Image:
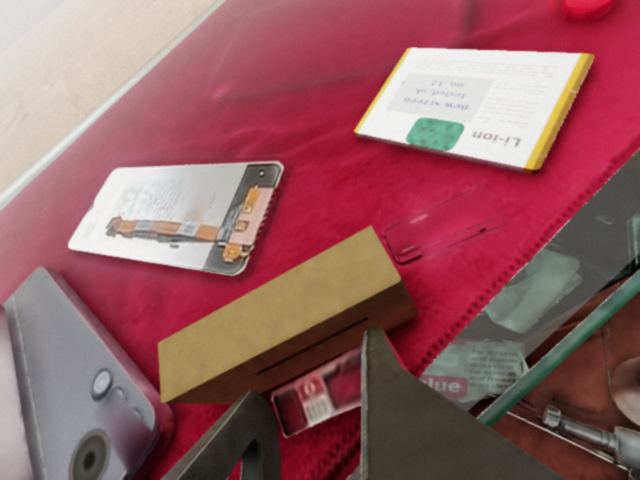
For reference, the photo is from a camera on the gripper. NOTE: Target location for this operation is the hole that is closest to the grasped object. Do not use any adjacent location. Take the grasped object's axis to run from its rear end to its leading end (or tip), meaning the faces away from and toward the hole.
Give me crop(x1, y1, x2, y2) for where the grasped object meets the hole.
crop(170, 220, 410, 460)
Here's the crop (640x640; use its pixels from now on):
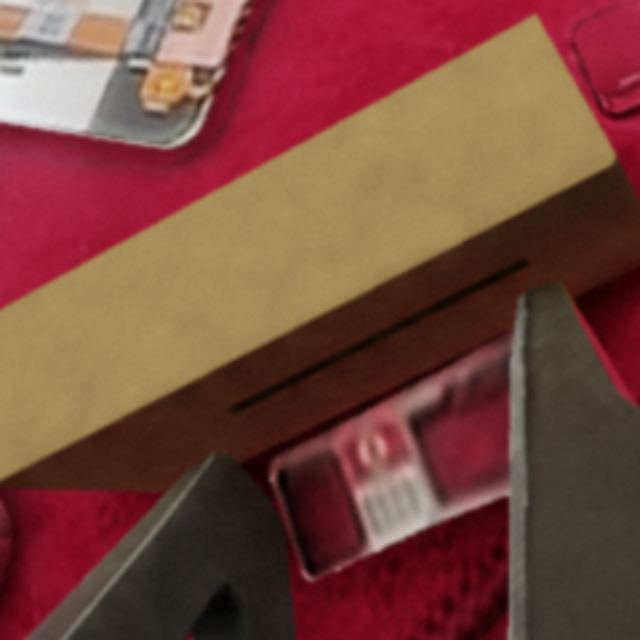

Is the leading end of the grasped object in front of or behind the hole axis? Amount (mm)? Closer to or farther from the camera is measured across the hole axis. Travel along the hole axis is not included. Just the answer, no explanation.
0.2 mm behind

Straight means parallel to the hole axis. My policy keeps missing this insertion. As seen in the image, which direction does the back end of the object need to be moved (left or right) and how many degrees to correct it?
Left, 4 degrees

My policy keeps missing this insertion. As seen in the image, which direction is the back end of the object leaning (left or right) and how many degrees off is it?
Right, 4 degrees

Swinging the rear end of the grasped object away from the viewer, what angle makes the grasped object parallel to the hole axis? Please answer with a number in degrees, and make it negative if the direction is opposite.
-10

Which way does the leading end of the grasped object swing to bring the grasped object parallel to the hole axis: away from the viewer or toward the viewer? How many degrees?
10 degrees away

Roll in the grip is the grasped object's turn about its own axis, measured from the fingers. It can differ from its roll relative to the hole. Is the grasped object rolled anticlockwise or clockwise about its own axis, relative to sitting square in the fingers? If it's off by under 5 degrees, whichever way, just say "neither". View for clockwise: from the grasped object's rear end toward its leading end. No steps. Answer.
anticlockwise

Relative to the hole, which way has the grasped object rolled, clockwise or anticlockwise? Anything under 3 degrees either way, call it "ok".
anticlockwise
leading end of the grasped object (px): [394, 389]
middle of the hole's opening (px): [373, 339]
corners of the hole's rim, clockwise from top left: [221, 411], [524, 258], [531, 264], [234, 414]
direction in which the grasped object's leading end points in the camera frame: [-0.40, -0.83, 0.39]
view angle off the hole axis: 73 degrees
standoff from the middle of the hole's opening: 6.6 mm
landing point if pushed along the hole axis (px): [377, 338]
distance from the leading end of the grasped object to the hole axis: 0.5 mm
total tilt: 11 degrees
